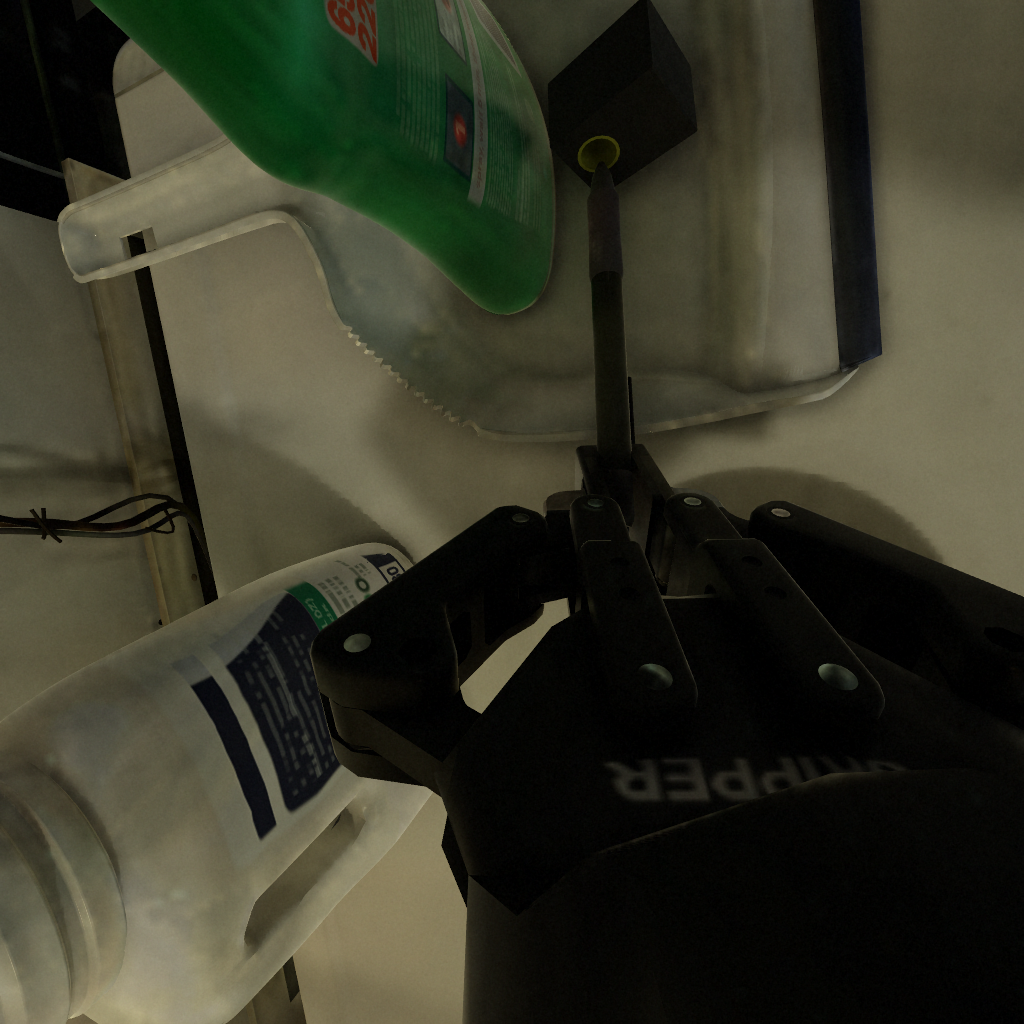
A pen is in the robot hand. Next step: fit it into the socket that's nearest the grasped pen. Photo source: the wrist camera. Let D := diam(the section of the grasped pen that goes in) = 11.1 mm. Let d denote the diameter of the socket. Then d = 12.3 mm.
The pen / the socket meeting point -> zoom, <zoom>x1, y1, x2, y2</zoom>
<zoom>520, 110, 660, 250</zoom>
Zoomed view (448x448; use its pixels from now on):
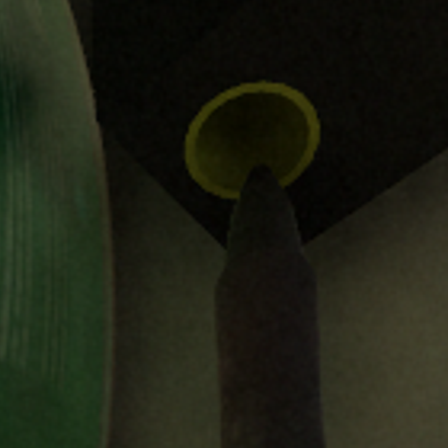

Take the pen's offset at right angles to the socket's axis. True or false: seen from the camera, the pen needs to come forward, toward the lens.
True

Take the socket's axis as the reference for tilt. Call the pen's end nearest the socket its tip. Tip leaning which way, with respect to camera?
Away from the camera.

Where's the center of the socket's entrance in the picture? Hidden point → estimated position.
x=251, y=143

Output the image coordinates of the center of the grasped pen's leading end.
x=259, y=174

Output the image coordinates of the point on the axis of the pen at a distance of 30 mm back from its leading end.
x=270, y=402

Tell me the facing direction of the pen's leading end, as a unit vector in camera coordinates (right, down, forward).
[0.01, -0.97, 0.26]

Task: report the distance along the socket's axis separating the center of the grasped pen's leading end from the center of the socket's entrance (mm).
1.8 mm

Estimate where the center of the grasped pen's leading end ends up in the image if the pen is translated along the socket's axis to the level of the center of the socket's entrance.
x=259, y=160

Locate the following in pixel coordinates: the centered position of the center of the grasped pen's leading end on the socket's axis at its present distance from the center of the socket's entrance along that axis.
x=252, y=156
